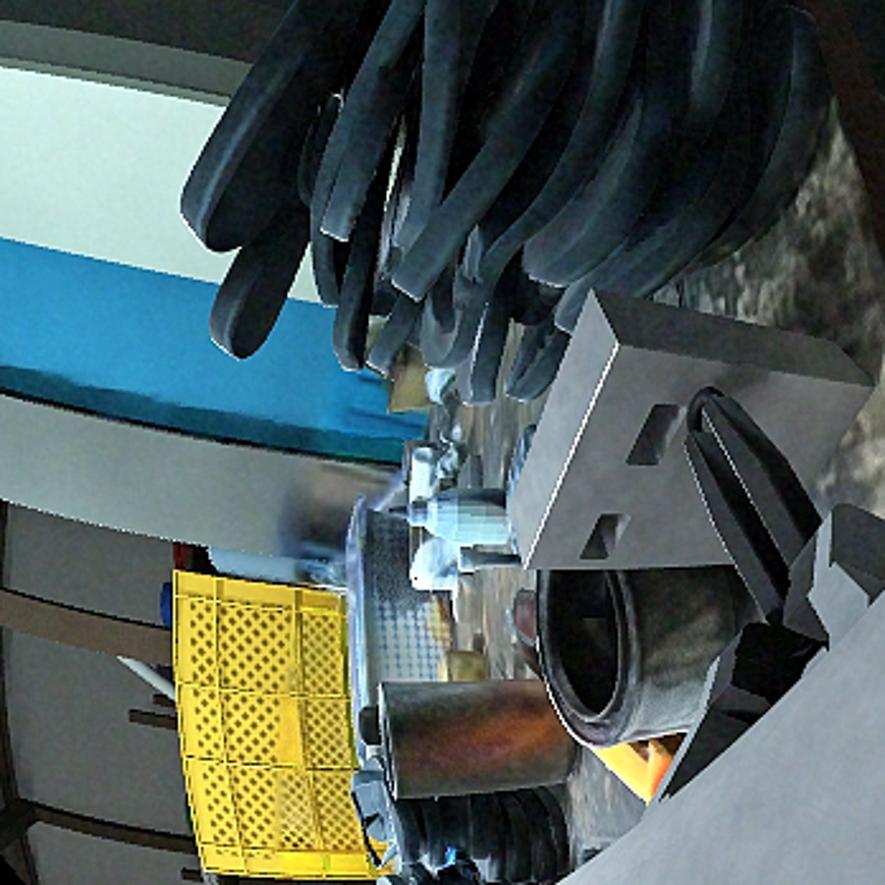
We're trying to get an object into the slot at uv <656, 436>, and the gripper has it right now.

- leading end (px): (695, 397)
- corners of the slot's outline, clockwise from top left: (654, 402), (689, 406), (658, 466), (624, 464)
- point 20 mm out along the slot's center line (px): (684, 490)
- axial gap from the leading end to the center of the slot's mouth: 1.5 mm
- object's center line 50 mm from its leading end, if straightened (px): (790, 550)
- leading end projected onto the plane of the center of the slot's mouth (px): (693, 394)
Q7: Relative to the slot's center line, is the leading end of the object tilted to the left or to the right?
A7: right
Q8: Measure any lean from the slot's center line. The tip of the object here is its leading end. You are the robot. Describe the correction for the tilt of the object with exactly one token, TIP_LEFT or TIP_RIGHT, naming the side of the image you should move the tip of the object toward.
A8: TIP_LEFT
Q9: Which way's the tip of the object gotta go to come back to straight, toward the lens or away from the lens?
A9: Toward
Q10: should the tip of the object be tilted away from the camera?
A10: no
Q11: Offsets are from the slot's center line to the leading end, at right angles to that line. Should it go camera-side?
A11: No.
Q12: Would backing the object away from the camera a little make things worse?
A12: No
